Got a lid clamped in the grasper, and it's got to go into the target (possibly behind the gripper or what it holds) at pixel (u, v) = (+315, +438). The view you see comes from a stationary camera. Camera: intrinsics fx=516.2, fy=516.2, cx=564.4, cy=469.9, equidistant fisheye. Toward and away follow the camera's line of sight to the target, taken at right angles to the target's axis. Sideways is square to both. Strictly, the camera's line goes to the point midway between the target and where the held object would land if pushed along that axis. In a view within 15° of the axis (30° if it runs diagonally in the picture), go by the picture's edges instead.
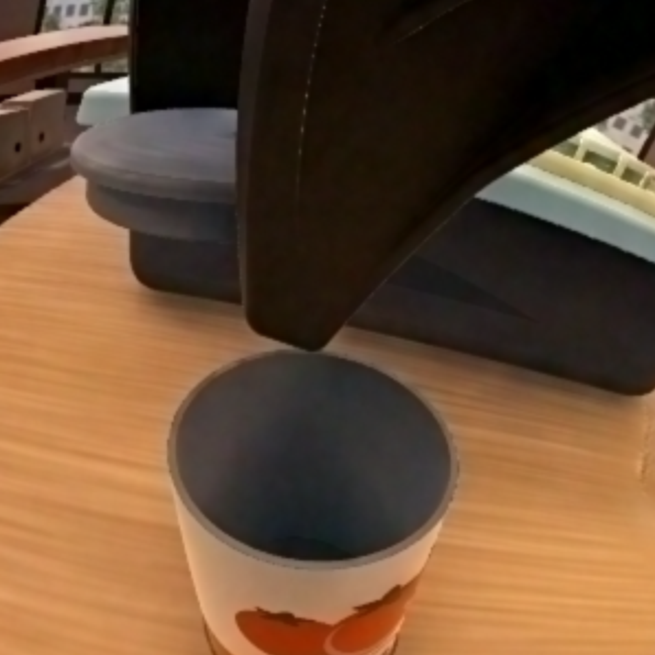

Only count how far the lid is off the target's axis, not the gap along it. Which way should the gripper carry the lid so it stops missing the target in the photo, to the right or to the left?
It should carry it to the right.
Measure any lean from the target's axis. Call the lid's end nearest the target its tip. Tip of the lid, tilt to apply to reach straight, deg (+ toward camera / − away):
-2°
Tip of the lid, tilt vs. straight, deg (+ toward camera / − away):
2°
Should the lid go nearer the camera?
Yes
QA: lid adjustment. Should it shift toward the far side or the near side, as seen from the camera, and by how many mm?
Near side, 18.1 mm
